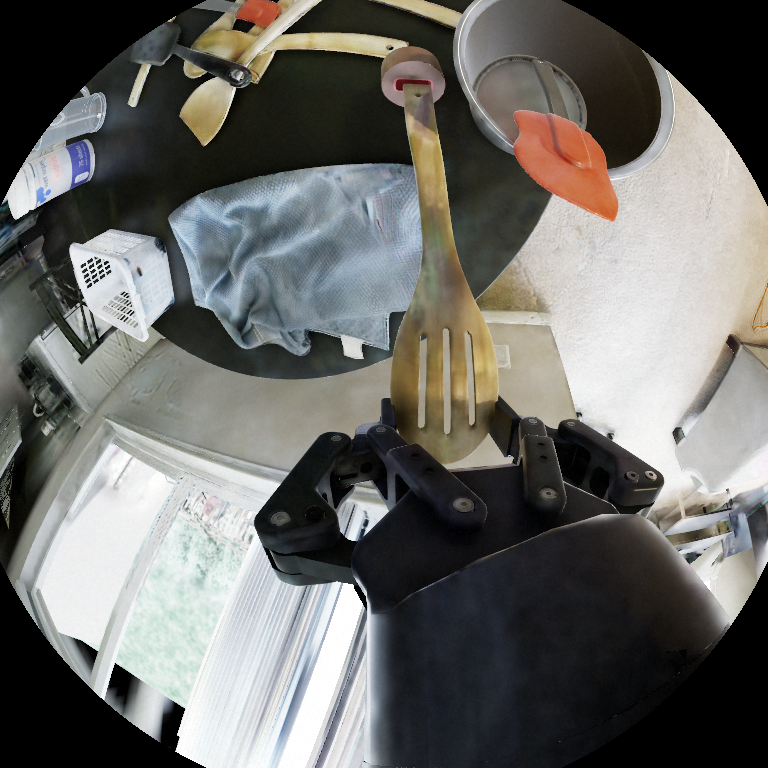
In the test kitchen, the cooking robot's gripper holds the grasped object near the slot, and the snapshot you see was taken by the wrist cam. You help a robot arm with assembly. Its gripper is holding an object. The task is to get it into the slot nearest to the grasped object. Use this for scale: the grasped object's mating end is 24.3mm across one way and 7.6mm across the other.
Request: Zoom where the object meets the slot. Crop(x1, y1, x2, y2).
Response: crop(360, 40, 460, 140)
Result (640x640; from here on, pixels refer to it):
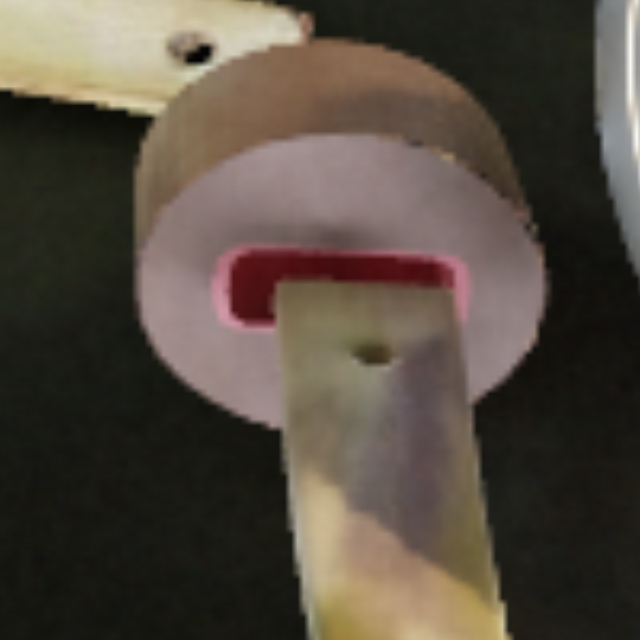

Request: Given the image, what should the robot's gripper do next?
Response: Tilt the object's tail end 4° closer to the camera, pivoting on its leading end. Move the object 2.8 mm left. Then guide it straight in.

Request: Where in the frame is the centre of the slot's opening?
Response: (341, 291)

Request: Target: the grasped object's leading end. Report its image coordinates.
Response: (364, 295)

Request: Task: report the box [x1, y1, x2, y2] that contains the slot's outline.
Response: [227, 251, 455, 330]

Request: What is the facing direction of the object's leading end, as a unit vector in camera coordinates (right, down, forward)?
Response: [-0.02, -1.00, -0.01]

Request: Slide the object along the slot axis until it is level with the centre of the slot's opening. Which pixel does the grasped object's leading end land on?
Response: (363, 288)

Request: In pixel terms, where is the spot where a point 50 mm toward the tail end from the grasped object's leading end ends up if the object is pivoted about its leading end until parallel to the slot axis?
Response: (392, 473)

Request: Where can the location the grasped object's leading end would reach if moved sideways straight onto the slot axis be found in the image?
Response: (342, 297)
